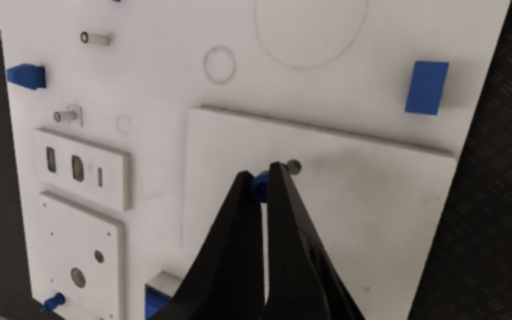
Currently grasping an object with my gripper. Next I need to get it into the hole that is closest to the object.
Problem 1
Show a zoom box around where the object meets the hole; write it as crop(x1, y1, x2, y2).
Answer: crop(230, 110, 330, 210)
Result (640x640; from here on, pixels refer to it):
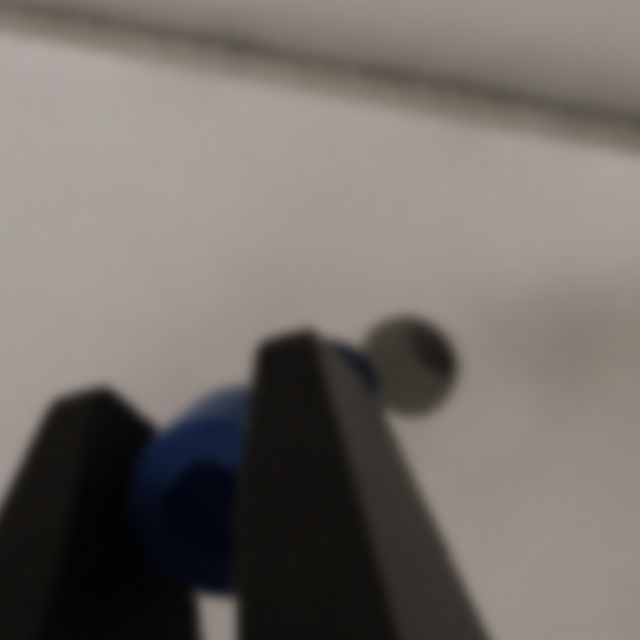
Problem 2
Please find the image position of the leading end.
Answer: [327, 386]
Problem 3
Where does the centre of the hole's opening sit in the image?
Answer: [406, 367]
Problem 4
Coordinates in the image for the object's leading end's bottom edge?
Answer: [327, 436]
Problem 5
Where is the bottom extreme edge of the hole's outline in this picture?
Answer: [405, 416]
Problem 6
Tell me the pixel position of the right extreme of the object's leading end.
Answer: [378, 391]
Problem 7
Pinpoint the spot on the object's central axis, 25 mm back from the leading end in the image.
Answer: [229, 496]
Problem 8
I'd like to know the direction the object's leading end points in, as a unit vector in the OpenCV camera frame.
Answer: [0.34, -0.27, 0.90]
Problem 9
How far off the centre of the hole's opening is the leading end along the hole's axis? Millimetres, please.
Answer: 19.4 mm
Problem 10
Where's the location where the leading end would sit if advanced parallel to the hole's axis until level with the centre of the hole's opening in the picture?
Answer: [406, 332]
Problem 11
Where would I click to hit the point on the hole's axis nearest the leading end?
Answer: [328, 424]
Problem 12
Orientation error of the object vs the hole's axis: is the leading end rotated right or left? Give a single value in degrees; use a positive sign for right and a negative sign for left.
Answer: -6
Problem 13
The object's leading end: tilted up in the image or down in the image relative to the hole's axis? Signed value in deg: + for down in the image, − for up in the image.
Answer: -3
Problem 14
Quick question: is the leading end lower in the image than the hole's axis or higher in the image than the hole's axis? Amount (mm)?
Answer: higher, 3.1 mm
